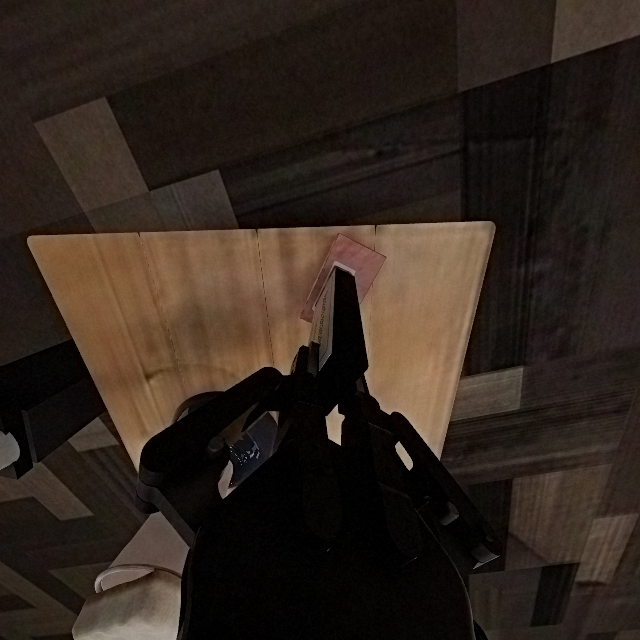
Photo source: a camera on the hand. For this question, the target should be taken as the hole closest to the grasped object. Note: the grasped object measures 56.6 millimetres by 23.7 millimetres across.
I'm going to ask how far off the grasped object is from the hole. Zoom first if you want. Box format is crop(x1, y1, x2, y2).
crop(270, 250, 460, 440)
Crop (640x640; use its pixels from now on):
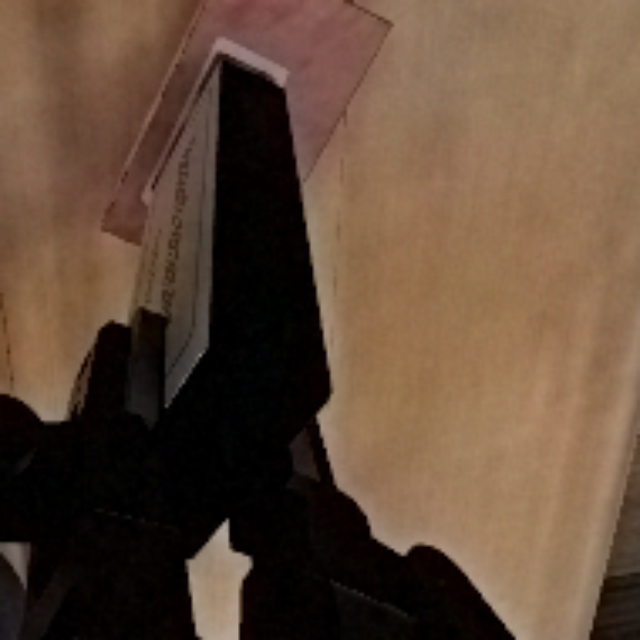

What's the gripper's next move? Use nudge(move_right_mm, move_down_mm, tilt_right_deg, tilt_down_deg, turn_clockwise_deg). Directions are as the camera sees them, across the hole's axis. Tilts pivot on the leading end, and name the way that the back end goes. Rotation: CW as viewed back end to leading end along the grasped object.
nudge(0.0, 1.6, 4, -13, 0)

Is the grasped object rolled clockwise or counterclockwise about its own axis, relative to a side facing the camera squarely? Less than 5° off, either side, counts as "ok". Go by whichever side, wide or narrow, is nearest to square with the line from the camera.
clockwise
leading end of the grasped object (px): (215, 143)
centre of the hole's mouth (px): (212, 138)
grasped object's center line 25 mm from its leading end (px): (213, 179)
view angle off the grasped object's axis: 26°
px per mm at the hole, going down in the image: 2.7
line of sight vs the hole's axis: 13°
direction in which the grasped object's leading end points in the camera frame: [0.08, -0.55, 0.83]
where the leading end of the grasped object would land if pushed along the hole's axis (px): (212, 133)
